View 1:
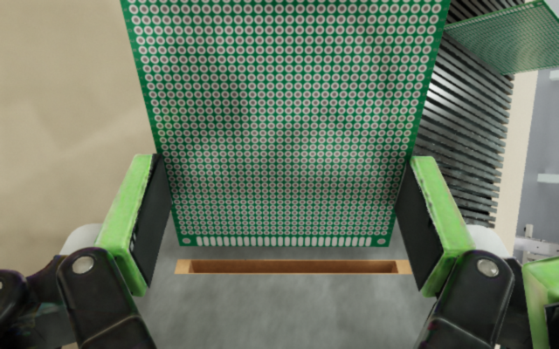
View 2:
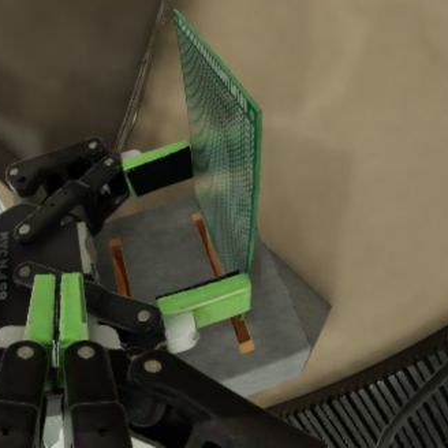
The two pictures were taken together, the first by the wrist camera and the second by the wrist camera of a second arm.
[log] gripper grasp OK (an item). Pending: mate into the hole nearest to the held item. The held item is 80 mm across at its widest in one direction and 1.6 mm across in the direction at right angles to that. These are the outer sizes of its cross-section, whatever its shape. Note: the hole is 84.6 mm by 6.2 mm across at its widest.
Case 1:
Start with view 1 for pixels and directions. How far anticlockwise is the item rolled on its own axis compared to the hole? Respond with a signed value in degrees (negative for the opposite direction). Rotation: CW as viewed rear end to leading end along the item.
0
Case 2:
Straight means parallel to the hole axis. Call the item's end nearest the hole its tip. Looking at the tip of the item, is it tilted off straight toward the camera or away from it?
Toward
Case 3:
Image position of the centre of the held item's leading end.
(283, 245)
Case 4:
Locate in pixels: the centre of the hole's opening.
(293, 266)
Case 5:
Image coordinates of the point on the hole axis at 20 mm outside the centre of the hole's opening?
(294, 235)
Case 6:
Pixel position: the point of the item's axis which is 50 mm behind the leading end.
(284, 134)
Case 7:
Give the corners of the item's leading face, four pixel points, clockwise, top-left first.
(180, 243), (387, 243), (388, 247), (179, 246)
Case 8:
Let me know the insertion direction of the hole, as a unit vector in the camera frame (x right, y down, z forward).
[0.00, 0.74, 0.67]
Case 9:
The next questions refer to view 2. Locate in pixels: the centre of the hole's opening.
(220, 275)
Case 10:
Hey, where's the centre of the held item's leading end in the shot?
(218, 255)
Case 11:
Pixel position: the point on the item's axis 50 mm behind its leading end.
(218, 190)
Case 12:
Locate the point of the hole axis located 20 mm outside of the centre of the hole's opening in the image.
(219, 255)
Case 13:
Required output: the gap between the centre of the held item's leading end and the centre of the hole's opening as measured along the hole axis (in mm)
13.8 mm
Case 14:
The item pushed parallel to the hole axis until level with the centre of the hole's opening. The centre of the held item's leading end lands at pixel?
(219, 269)
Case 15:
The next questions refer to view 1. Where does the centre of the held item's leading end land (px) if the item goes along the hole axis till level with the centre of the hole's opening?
(283, 266)
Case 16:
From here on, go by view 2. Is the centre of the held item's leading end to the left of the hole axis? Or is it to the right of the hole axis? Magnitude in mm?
Left, 0.6 mm
